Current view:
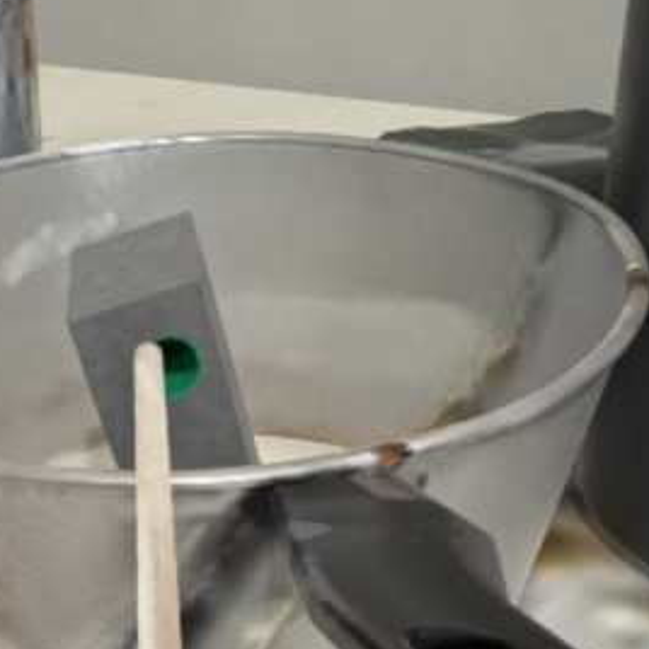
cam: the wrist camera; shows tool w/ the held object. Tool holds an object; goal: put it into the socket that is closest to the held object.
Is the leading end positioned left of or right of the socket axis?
left
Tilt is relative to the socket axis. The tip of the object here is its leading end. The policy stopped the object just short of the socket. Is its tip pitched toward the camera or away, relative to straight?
Its tip is pitched away from the camera.
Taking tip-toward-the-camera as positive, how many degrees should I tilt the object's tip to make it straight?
5 degrees
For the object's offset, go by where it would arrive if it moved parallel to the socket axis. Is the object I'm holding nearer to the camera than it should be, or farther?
It's nearer than it should be.
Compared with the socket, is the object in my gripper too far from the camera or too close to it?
It's too close to the camera.
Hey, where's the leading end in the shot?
[148, 355]
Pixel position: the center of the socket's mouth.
[170, 365]
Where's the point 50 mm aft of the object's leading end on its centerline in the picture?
[150, 449]
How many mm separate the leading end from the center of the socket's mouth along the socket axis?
4.4 mm
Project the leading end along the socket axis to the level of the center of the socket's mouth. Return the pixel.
[147, 346]
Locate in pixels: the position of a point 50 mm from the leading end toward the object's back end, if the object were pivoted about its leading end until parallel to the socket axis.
[152, 474]
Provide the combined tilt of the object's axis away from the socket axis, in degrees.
5°
